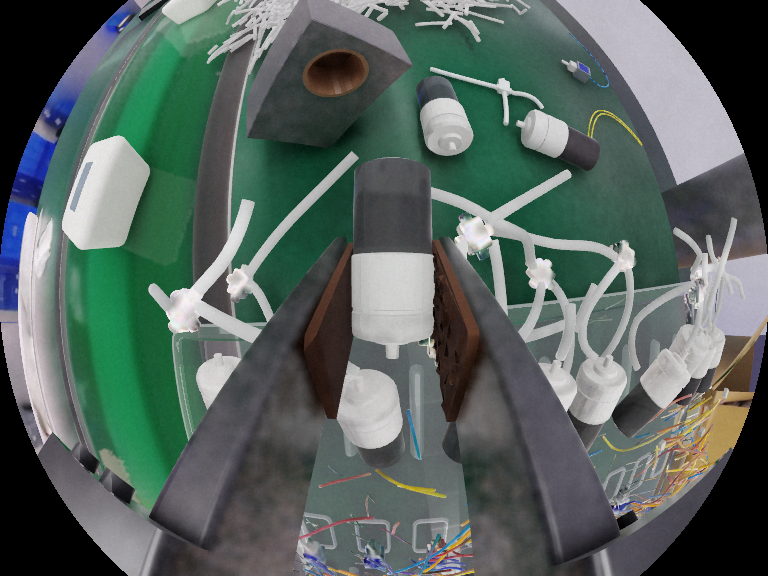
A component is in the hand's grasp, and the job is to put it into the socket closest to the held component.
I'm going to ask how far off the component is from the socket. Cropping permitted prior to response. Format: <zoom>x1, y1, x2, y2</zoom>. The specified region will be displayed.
<zoom>130, 0, 600, 470</zoom>
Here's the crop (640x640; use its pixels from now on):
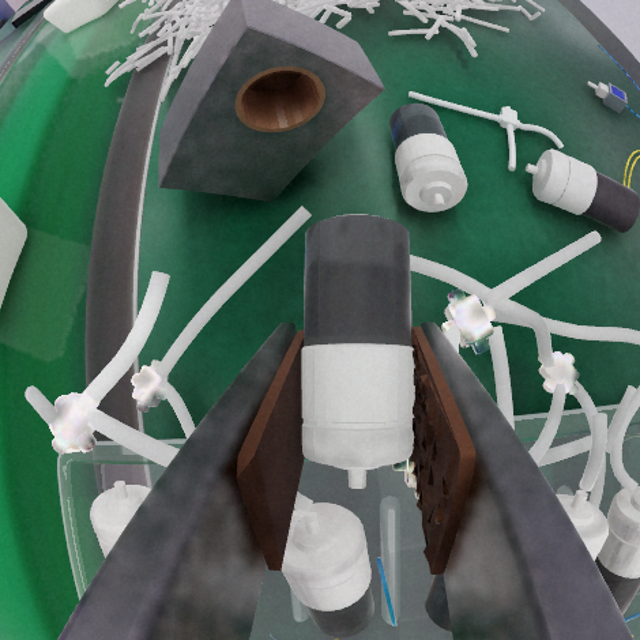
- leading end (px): (357, 227)
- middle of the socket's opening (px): (280, 101)
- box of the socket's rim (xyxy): [240, 70, 319, 128]
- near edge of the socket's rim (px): (270, 73)
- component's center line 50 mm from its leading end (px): (357, 440)
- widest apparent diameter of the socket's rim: 81 px
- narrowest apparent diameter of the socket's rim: 56 px
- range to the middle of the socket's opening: 13.3 cm
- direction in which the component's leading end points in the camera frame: [0.00, -1.00, -0.05]
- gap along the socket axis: 61 mm
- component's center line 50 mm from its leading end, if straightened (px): (415, 436)
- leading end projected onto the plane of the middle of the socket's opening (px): (306, 81)
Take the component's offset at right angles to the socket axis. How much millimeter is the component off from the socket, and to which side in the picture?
10 mm to the right
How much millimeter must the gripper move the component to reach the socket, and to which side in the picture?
10 mm to the left
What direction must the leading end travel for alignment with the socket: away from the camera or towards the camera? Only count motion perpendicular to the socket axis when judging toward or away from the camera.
away
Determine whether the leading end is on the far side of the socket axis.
no
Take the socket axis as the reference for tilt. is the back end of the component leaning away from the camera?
yes
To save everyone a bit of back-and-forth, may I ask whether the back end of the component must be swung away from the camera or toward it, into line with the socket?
Toward
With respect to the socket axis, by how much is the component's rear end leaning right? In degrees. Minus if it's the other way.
-15
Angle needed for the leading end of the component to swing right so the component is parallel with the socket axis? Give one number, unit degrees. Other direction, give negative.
-15
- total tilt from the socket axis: 16°
